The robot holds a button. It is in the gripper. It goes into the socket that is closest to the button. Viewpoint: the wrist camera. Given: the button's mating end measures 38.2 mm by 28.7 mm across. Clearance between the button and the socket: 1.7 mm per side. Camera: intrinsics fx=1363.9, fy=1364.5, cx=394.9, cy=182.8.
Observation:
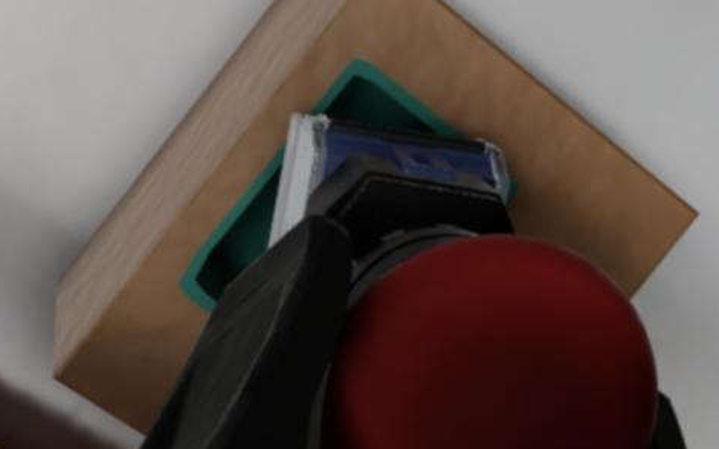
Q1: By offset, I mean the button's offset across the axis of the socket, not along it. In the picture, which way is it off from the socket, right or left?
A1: right
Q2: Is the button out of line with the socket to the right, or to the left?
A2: right
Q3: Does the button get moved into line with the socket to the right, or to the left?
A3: left
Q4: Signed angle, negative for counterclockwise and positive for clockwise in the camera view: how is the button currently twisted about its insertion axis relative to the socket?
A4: -28°
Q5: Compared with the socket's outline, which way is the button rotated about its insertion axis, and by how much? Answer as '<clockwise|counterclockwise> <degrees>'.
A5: counterclockwise 28
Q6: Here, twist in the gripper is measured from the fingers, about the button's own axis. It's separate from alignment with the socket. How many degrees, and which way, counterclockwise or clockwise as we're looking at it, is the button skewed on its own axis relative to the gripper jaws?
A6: 22 degrees counterclockwise
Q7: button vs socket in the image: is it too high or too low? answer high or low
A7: high
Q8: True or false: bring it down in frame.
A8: True
